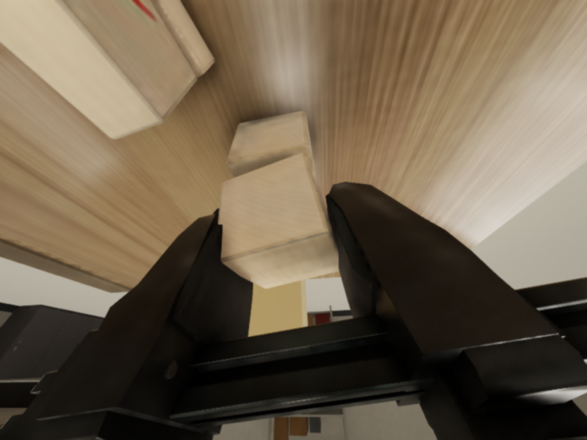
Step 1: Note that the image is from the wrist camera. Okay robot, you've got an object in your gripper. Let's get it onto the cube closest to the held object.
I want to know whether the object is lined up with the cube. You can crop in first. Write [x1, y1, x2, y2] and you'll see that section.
[170, 130, 360, 320]
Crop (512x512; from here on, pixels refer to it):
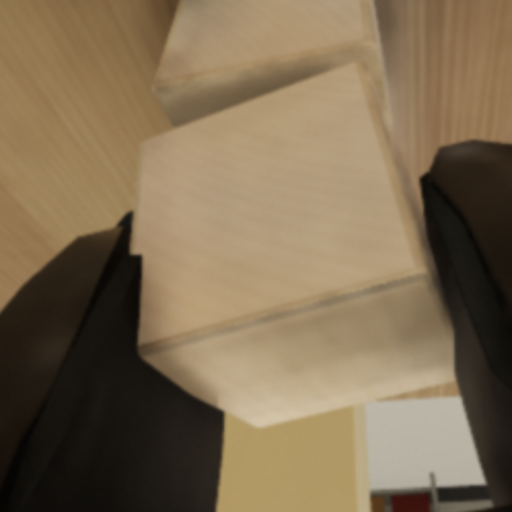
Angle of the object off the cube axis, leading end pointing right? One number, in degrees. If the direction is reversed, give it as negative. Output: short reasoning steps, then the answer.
Leading end at [295, 175]
20 mm back along its center line: [308, 293]
If it were straight, that would be at [290, 292]
The difference has a component of 18.4 px right
At about 8.26 px/mm, that's 18.4 / 8.26 = 2.2 mm
Its rear end leans asin(2.2 / 20) = 6° that way, so its leading end points left
Answer: -6
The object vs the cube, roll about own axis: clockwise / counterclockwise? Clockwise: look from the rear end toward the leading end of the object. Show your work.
Across its leading end, its midline runs from [201, 208] to [397, 139]
Matched to the cube, that would run from [194, 199] to [400, 149]
So it's rolled about 8° counterclockwise
Answer: Counterclockwise
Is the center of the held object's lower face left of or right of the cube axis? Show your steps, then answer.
Leading end at [295, 175], cube at [290, 150]
Gap along the axis ≈ 5.4 mm
Pushed straight on, it lands at [296, 150]
Its miss has a component of 6.0 px right
Scale that way ≈ 6.61 px/mm
Offset = 6.0 / 6.61 = 0.9 mm
Answer: Right
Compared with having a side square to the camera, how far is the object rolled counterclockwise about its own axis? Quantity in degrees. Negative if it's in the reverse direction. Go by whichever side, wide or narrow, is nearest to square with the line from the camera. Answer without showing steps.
19
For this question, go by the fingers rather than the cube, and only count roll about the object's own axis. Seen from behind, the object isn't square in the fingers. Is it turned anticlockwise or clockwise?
anticlockwise
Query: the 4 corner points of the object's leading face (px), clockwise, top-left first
[137, 140], [366, 50], [419, 202], [248, 257]
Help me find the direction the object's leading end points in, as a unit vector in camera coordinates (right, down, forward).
[-0.13, -0.80, 0.58]
